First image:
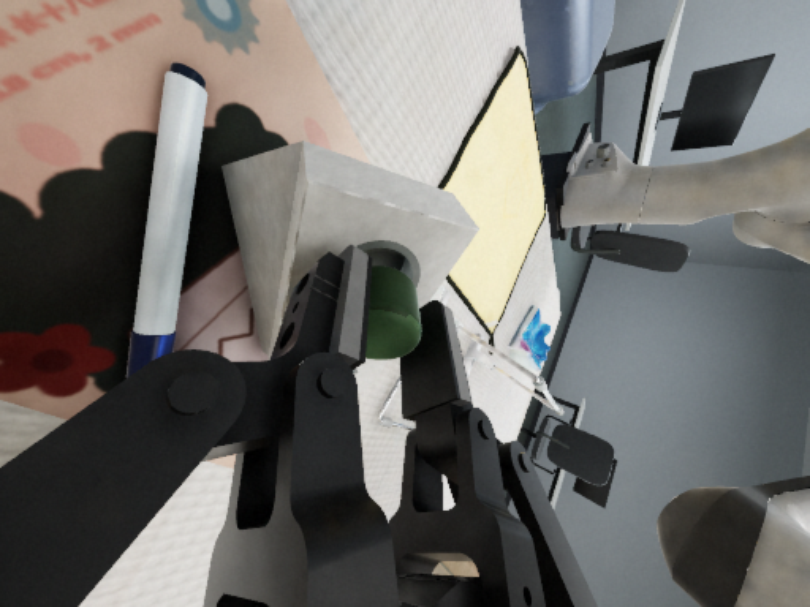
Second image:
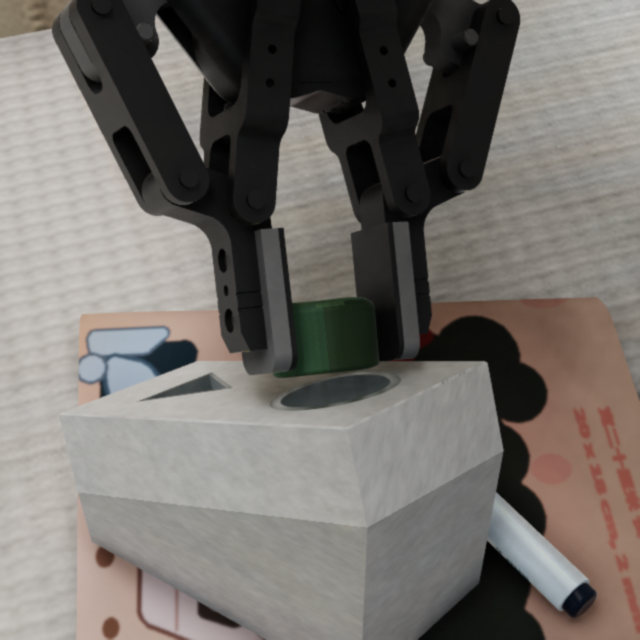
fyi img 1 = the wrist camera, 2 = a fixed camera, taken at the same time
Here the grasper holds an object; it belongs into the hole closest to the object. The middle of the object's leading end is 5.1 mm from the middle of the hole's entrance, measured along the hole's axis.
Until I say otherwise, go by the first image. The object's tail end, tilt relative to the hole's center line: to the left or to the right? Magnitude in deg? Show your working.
Leading end at (376, 295)
20 mm back along its center line: (375, 341)
If it were straight, that would be at (388, 340)
The difference has a component of 13.1 px to the left
At about 3.15 px/mm, that's 13.1 / 3.15 = 4.2 mm
Its tail end leans asin(4.2 / 20) = 12° that way, so its leading end points to the right
=> Left, 12°
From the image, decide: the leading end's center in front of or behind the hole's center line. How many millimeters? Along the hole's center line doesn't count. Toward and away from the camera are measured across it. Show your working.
The first image: leading end at (376, 295), hole at (374, 282)
The second image: leading end at (327, 372), hole at (335, 390)
Let g be the gap along the axis, d the offset away from the first image's camera, and s the offset to the right in the first image
s ≈ -0.5 mm
In the first image it looks 4.7 mm out along the axis: 0.72 g + 0.69 d = 4.7
In the second image it looks -1.3 mm across the axis (right is positive): -0.97 d - 0.26 s = -1.3
Solving: g = 5.1 mm, d = 1.5 mm
=> Behind, 1.5 mm
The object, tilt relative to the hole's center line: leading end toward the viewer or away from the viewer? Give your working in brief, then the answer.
If it were straight, the object would be seen about 49° from end-on
It's seen about 47° from end-on
Its tail end leans 49 - 47 = 2° toward the viewer, so its leading end points away from the viewer
=> Away
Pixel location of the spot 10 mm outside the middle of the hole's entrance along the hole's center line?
(380, 302)
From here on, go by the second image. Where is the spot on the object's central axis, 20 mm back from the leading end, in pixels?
(319, 301)
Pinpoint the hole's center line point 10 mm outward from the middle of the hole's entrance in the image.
(328, 355)
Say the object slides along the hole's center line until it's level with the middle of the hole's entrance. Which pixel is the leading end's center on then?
(331, 390)
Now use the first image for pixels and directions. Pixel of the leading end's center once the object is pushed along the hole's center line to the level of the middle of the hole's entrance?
(373, 285)
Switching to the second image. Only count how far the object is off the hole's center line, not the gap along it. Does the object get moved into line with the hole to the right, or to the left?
right
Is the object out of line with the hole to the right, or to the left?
left
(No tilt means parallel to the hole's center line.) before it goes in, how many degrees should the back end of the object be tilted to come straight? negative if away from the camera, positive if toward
+11°
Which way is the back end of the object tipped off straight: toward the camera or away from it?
The back end is tipped away from the camera.
